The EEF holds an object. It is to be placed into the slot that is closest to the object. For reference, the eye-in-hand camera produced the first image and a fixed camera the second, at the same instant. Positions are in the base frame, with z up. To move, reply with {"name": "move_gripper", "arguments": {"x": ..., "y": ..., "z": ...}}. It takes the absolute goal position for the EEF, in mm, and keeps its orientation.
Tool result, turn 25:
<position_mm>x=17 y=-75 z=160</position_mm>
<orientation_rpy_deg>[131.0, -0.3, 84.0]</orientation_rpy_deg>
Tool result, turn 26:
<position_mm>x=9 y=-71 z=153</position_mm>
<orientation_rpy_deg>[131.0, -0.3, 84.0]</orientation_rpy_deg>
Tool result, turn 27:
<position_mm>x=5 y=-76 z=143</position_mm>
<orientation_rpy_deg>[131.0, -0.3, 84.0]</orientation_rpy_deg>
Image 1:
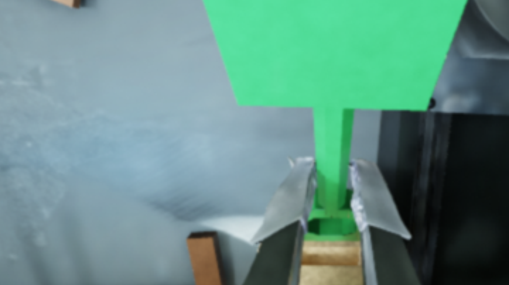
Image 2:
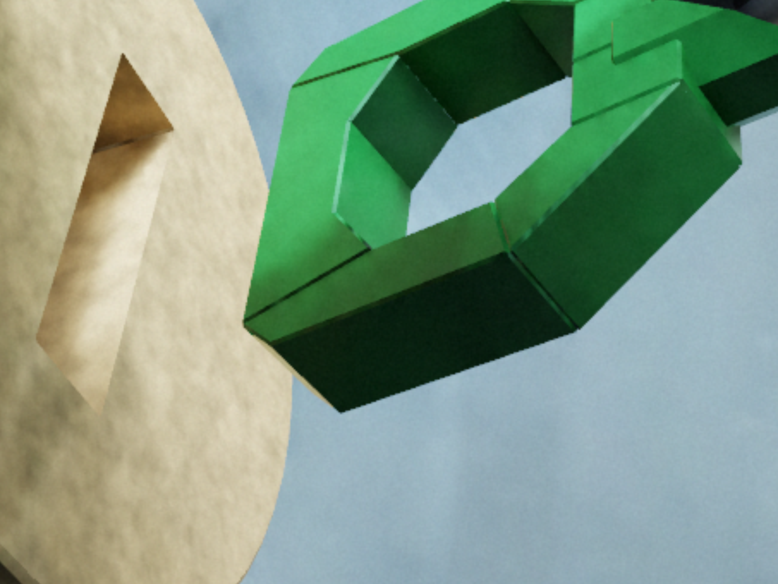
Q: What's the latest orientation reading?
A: [131.0, -0.3, 84.0]
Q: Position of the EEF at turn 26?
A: x=9 y=-71 z=153
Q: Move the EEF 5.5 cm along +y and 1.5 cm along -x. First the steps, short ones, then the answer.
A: Now at x=5 y=-76 z=143
Move by x=-15 y=55 z=0
x: 5 - 15 = -10
y: -76 + 55 = -21
z: 143 + 0 = 143
=> {"name": "move_gripper", "arguments": {"x": -10, "y": -21, "z": 143}}
